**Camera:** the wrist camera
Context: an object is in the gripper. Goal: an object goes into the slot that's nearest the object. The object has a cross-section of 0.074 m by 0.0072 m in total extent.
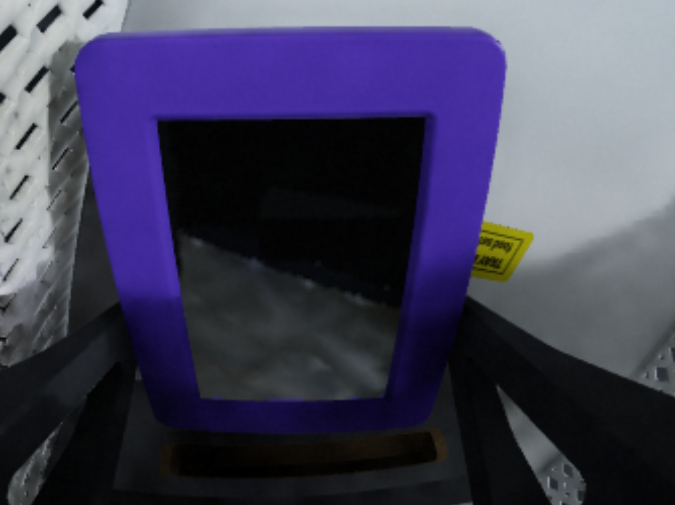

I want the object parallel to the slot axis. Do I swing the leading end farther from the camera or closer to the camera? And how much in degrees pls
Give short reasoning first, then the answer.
If it were straight, the object would be seen about 34° from end-on
It's seen about 33° from end-on
Its back end leans 34 - 33 = 1° closer to the camera, so its leading end points farther from the camera
Answer: closer, 1°
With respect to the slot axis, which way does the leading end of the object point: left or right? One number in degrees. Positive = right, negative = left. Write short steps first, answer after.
Leading end at (292, 425)
50 mm back along its center line: (292, 296)
If it were straight, that would be at (287, 294)
The difference has a component of 4.5 px right
At about 4.78 px/mm, that's 4.5 / 4.78 = 0.9 mm
Its back end leans asin(0.9 / 50) = 1° that way, so its leading end points left
Answer: -1
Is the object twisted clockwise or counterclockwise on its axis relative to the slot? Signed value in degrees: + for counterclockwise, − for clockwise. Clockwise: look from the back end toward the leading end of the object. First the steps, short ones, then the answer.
Across its leading end, its midline runs from (164, 419) to (419, 417)
Matched to the slot, that would run from (163, 422) to (418, 413)
So it's rolled about 2° clockwise
Answer: -2
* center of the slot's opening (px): (303, 459)
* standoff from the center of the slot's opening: 17.3 mm
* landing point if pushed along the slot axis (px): (293, 455)
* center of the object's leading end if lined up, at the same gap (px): (303, 429)
